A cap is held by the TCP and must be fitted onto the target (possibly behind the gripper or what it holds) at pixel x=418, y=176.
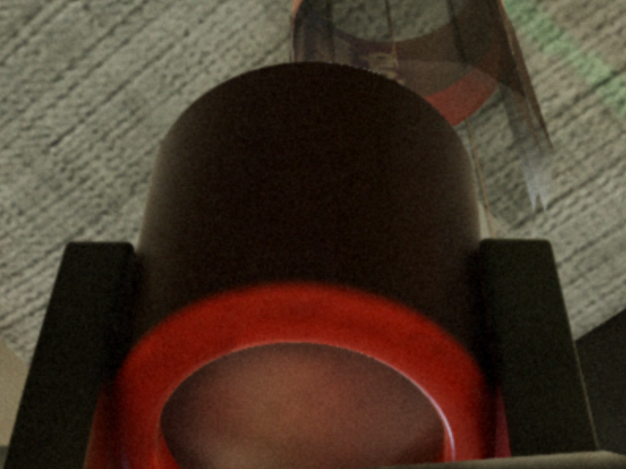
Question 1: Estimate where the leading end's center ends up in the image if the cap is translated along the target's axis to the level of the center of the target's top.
(311, 170)
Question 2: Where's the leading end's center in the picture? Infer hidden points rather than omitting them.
(311, 200)
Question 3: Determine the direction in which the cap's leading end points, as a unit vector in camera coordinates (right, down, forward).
[0.06, -0.50, 0.87]
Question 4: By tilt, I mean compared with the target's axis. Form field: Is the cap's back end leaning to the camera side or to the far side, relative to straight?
The back end leans 3° to the far side.
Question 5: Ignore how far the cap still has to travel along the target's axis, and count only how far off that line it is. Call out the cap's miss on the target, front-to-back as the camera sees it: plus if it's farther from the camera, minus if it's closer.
-2 mm
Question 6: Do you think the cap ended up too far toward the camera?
Yes
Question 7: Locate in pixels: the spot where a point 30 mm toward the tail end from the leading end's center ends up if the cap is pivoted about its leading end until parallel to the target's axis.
(314, 372)
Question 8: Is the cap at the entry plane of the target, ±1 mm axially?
no
